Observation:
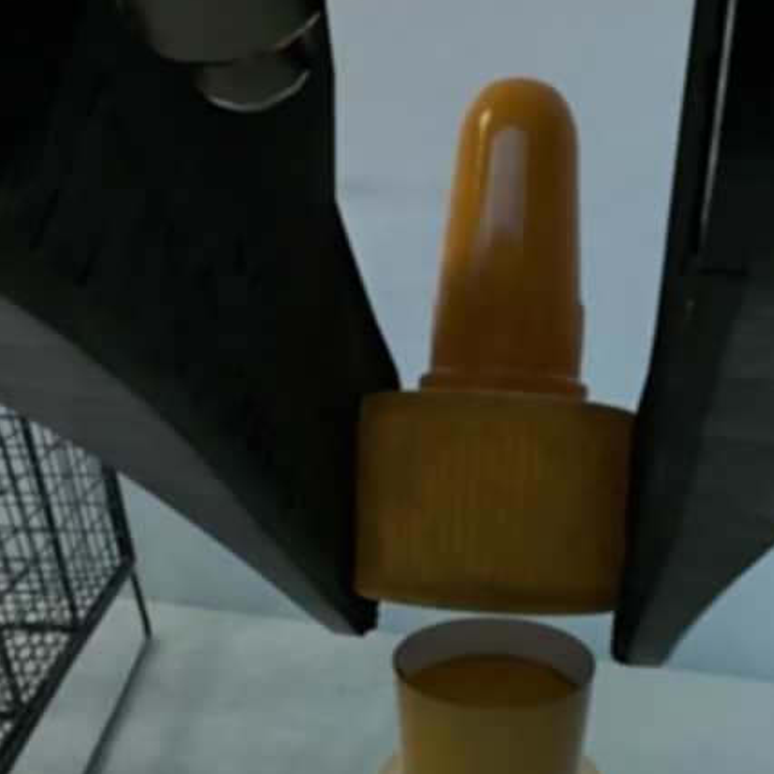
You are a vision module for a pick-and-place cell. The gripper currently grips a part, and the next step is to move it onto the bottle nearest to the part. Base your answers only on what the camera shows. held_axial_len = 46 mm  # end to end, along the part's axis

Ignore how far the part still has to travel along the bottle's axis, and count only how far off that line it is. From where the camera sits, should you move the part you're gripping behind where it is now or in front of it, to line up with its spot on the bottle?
Behind

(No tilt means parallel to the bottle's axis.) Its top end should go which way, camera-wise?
Toward the camera.

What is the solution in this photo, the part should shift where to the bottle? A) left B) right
B

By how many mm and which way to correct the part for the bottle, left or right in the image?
0.7 mm right

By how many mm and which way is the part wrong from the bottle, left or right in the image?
0.7 mm left

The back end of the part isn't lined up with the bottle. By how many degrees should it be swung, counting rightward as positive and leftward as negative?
-2°

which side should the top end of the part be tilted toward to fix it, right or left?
left
